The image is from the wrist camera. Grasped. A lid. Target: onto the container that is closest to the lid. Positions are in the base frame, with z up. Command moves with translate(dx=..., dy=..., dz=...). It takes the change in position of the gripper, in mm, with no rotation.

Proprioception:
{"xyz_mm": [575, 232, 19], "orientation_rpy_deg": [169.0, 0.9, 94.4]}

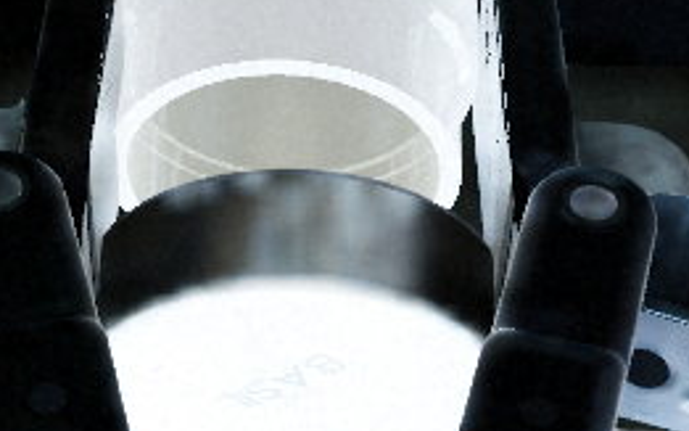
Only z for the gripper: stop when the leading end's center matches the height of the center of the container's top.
translate(dx=0, dy=0, dz=-11)
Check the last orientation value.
[169.0, 0.9, 94.4]
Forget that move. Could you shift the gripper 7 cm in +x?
translate(dx=70, dy=0, dz=0)
